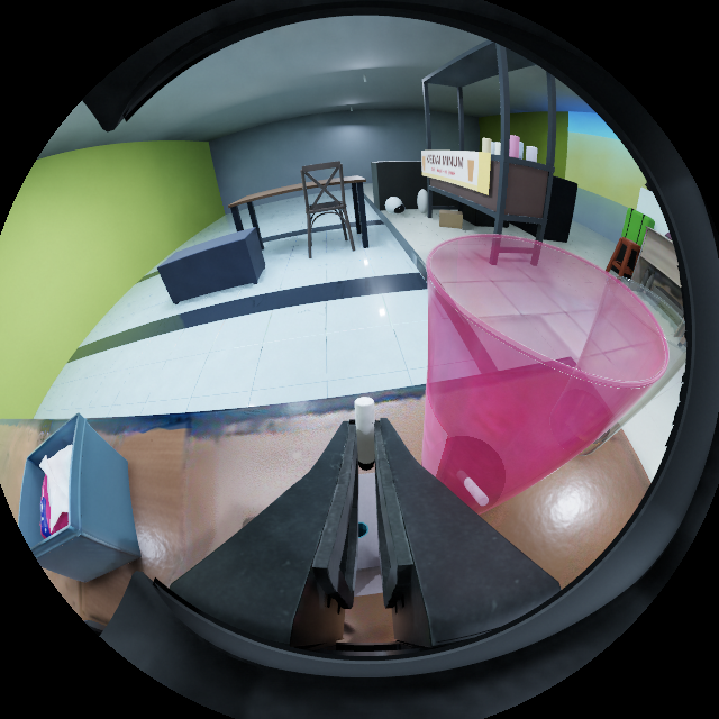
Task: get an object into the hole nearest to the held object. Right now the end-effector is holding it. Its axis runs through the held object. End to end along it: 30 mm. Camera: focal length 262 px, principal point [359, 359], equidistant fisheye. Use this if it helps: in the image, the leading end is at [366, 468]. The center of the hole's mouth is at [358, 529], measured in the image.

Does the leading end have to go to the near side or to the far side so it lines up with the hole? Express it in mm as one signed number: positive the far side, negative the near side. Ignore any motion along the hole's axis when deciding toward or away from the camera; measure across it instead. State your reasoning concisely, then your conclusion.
Leading end at [366, 468], hole at [358, 529]
Gap along the axis ≈ 32.2 mm
Pushed straight in, it lands at [367, 519]
Its miss has a component of 10.1 px to the far side
Scale that way ≈ 1.65 px/mm
Offset = 10.1 / 1.65 = 6.1 mm
So: -6.1
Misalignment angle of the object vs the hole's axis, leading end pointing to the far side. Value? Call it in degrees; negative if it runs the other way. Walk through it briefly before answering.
If it were straight, the object would be seen about 50° from end-on
It's seen about 48° from end-on
Its tail end leans 50 - 48 = 2° to the near side, so its leading end points to the far side
So: 2
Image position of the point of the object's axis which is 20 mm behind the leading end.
[364, 426]
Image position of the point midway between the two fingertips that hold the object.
[365, 431]
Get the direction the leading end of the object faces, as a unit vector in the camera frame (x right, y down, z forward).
[0.04, 0.95, 0.30]
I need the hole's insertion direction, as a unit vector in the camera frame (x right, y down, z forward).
[0.03, 0.96, 0.28]
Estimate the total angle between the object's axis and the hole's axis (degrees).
1
